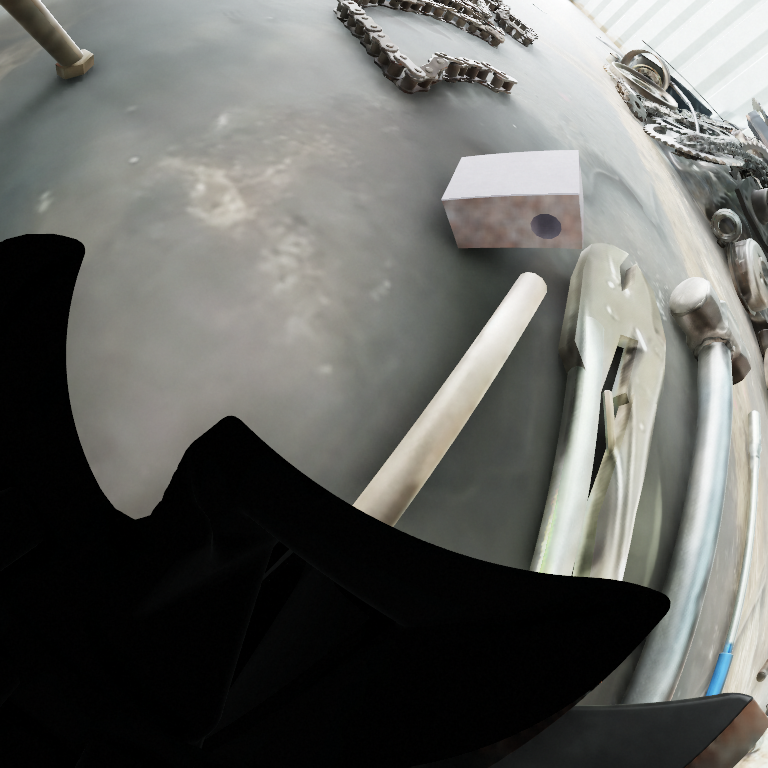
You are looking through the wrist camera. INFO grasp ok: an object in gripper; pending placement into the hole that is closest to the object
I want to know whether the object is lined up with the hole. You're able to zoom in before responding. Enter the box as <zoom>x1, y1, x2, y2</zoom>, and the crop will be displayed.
<zoom>430, 160, 650, 380</zoom>
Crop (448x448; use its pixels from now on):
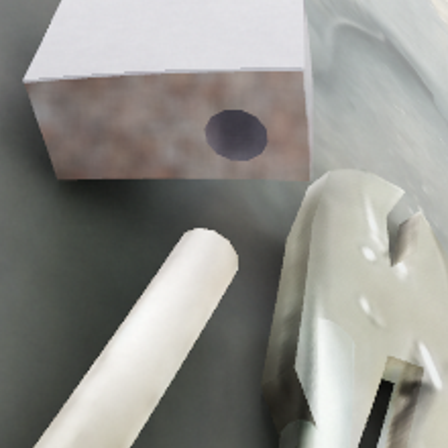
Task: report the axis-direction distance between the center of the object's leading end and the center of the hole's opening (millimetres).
25.6
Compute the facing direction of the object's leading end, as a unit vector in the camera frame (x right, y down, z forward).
[0.59, -0.71, 0.38]
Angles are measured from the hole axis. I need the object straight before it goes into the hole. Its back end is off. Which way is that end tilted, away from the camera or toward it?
Toward the camera.
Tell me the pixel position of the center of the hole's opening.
(236,135)
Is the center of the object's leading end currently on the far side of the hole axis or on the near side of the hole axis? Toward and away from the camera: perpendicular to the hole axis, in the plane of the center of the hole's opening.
far side
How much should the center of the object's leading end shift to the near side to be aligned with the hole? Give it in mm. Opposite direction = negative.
4.1
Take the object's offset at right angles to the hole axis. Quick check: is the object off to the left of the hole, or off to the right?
It's off to the left.
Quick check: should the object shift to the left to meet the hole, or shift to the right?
It should shift to the right.
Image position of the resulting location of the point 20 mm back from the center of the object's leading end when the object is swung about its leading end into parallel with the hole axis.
(193,349)
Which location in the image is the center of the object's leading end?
(211,251)
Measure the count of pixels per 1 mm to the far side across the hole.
4.6
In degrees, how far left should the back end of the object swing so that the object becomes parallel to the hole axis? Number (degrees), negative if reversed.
-15
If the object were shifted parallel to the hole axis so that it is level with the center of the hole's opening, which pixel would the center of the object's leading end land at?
(226,152)
